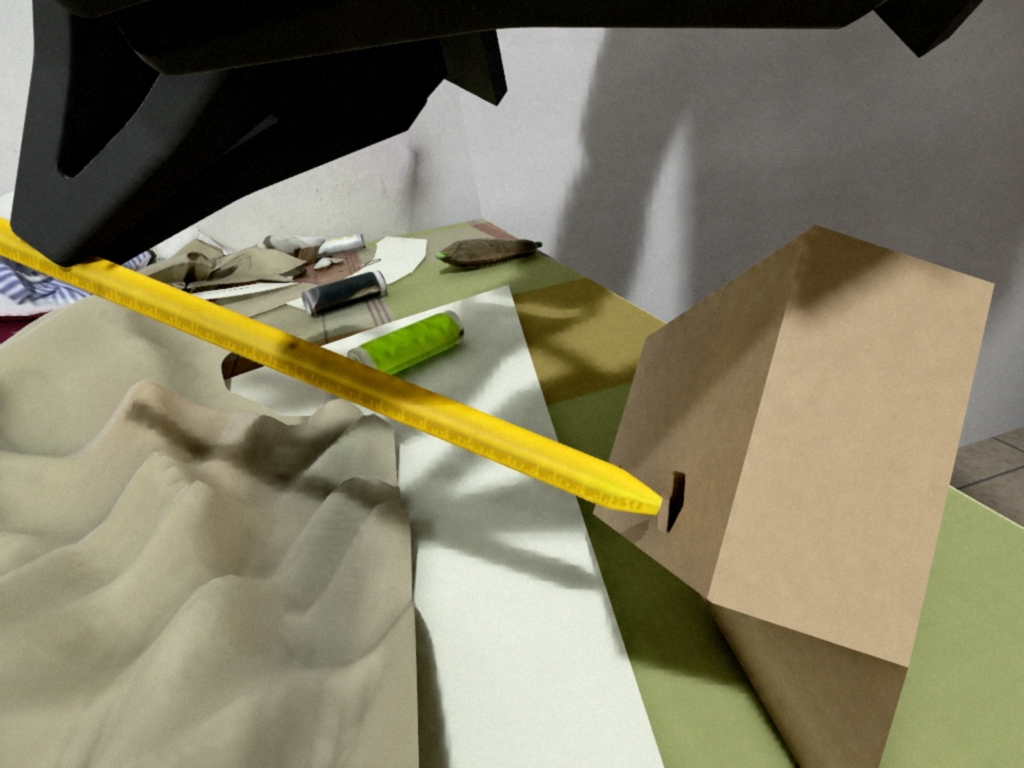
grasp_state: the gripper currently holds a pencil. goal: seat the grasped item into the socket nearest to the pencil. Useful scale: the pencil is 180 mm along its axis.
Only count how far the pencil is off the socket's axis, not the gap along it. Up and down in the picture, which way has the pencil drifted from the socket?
Down

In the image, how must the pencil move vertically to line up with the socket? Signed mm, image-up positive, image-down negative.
+1 mm

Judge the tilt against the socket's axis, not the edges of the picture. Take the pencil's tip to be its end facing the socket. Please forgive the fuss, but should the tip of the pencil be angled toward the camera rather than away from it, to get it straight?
No

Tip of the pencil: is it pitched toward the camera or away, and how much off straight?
Toward, 8°

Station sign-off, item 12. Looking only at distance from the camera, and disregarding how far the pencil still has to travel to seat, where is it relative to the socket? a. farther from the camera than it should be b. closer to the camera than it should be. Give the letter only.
b

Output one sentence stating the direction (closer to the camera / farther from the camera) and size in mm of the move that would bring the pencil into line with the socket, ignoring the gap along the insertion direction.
Move it 1 mm farther from the camera.

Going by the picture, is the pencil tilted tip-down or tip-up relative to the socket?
tip-down

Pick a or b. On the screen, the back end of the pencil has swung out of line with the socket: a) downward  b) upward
b

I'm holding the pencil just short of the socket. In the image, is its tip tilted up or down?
Down
